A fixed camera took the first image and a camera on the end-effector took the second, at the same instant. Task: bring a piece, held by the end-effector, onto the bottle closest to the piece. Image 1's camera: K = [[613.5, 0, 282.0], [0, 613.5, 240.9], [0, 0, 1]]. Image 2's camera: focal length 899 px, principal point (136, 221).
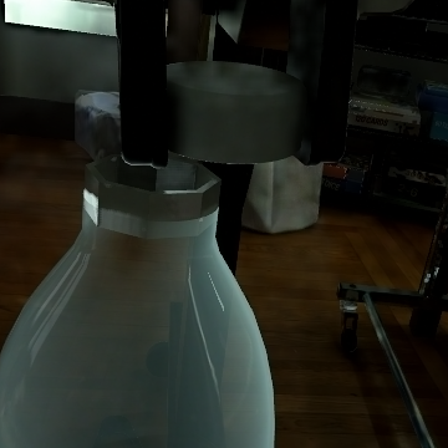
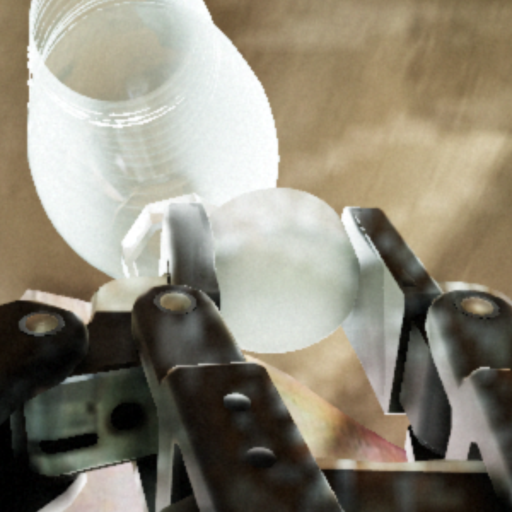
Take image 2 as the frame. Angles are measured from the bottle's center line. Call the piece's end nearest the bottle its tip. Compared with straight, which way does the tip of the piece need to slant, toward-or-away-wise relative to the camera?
Away from the camera
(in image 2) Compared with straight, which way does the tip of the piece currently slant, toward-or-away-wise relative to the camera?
Toward the camera
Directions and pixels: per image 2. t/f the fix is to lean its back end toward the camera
true
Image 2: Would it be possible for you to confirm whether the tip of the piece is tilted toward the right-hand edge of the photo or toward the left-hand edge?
It is tilted toward the right-hand edge.
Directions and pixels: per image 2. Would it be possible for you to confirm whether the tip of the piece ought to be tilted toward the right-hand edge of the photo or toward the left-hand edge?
It ought to be tilted toward the left-hand edge.
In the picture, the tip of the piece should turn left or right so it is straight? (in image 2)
left
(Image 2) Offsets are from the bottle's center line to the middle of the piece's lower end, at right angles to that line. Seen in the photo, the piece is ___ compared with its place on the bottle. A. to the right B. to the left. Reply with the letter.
A
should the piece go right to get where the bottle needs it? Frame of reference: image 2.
no
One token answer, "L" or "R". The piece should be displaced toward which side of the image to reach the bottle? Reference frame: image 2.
L
